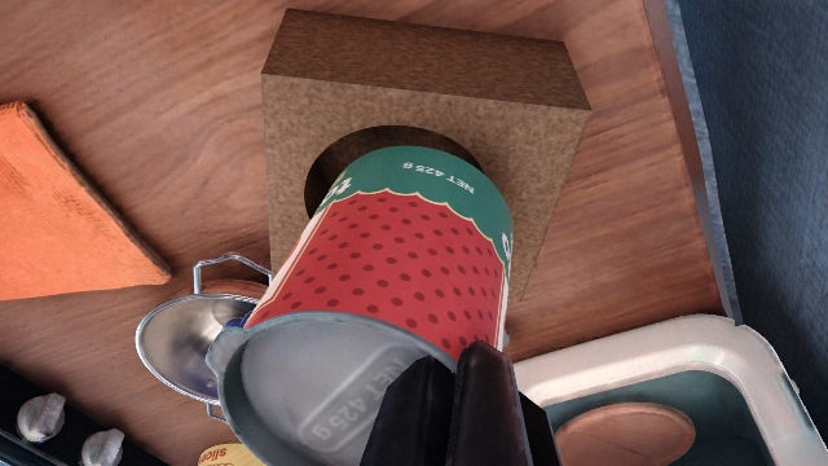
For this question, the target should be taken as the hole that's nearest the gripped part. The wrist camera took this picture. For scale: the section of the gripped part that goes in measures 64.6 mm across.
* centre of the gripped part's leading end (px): [417, 230]
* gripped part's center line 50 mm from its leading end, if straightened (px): [417, 351]
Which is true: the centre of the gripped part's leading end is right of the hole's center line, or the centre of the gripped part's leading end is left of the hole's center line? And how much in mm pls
right, 7.3 mm
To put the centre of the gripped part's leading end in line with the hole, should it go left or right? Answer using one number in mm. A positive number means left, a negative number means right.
+7.3
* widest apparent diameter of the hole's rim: 186 px
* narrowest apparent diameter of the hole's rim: 142 px
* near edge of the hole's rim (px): [397, 124]
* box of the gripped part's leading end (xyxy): [326, 144, 513, 304]
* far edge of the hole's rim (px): [396, 267]
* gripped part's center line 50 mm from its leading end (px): [383, 330]
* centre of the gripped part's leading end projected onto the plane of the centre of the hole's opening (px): [417, 206]
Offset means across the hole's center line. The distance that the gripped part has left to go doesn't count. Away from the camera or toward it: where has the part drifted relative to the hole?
Away from it
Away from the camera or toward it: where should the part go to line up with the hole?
Toward it
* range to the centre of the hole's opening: 21.2 cm
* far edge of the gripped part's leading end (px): [412, 302]
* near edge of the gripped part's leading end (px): [423, 144]
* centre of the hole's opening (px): [397, 203]
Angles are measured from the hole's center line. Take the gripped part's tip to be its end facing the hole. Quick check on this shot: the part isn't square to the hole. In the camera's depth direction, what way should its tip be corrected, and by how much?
Toward the camera, 9°
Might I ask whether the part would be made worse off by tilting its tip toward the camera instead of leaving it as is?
No
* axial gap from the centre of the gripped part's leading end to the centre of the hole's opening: 12.8 mm
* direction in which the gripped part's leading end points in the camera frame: [0.19, -0.55, 0.82]
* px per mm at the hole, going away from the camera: 2.2
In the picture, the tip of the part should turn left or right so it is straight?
left
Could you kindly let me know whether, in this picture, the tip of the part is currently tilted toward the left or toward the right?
The tip is tilted toward the right.
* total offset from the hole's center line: 7.4 mm
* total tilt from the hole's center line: 14°
